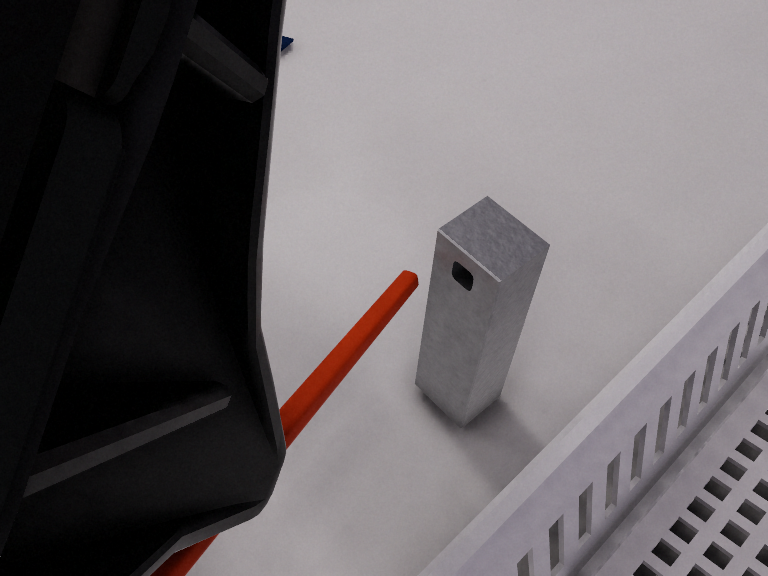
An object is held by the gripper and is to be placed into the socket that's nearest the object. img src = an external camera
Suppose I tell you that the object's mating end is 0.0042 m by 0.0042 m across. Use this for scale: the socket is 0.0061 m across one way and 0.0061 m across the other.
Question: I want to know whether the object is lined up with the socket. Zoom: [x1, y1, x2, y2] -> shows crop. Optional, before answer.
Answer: [250, 180, 490, 420]
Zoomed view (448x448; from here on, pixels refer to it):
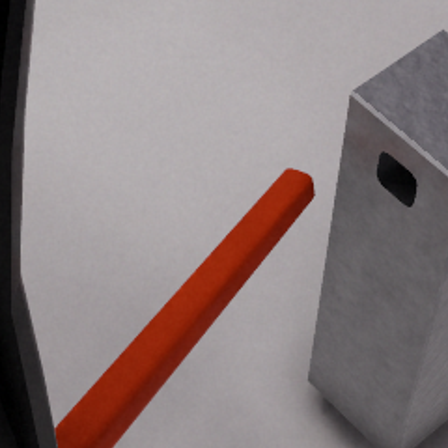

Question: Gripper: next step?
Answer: Swing the object's rear end 12° toward the top of the picture and 10° away from the viewer, pivoting on its leading end. Turn it 13° clockwise, as seen from its rear end. Shift the object 6 mm toward the bottom of the picture and 8 mm toward the viewer. Then guide it straight in.

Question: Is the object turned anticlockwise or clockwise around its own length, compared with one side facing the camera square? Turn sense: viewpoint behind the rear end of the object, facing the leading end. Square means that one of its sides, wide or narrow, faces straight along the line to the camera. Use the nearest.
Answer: Anticlockwise
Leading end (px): (301, 181)
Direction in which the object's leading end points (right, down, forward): [0.54, -0.62, 0.57]
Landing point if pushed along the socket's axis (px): (339, 155)
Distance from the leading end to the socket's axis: 10 mm
